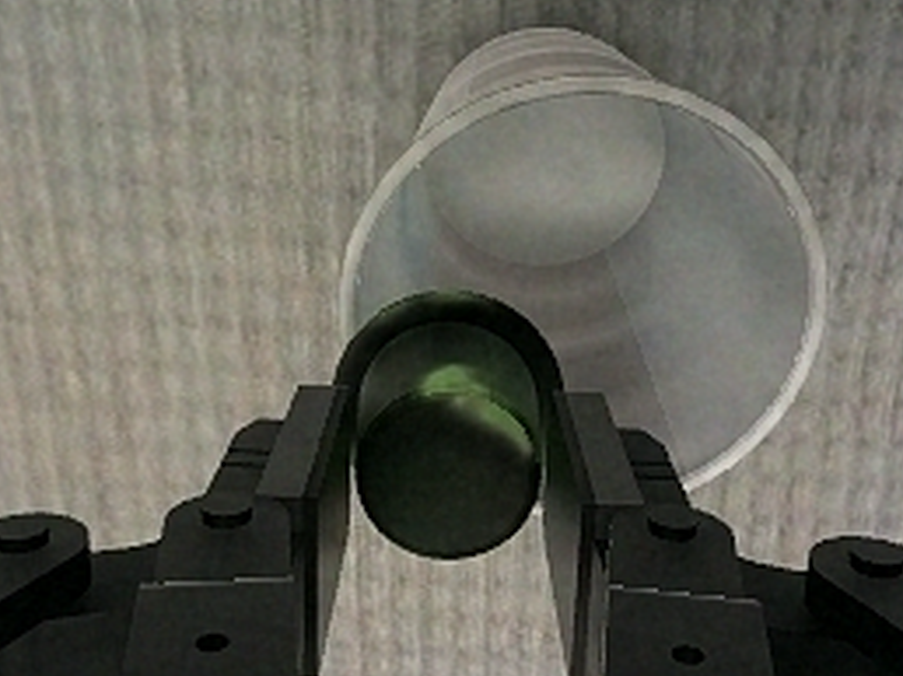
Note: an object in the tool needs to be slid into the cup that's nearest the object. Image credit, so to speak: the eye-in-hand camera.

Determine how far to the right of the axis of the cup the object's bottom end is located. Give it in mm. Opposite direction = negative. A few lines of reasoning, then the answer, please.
Leading end at (448, 401), cup at (581, 317)
Gap along the axis ≈ 8.4 mm
Pushed straight in, it lands at (447, 374)
Its miss has a component of 140.4 px to the left
Scale that way ≈ 6.57 px/mm
Offset = 140.4 / 6.57 = 21.4 mm
Answer: -21.4
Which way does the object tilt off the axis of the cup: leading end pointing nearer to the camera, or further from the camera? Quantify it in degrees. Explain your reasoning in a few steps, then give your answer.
If it were straight, the object would be seen about 29° from end-on
It's seen about 20° from end-on
Its back end leans 29 - 20 = 9° nearer to the camera, so its leading end points further from the camera
Answer: Further, 9°
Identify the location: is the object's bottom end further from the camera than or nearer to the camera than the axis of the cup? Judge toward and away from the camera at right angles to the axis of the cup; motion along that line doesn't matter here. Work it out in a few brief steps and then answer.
Leading end at (448, 401), cup at (581, 317)
Gap along the axis ≈ 8.4 mm
Pushed straight in, it lands at (447, 374)
Its miss has a component of 39.9 px further from the camera
Scale that way ≈ 5.86 px/mm
Offset = 39.9 / 5.86 = 6.8 mm
Answer: Further
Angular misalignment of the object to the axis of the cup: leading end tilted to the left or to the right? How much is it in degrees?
Left, 1°
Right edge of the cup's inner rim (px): (810, 288)
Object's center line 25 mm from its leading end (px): (448, 468)
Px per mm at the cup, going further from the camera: 6.0
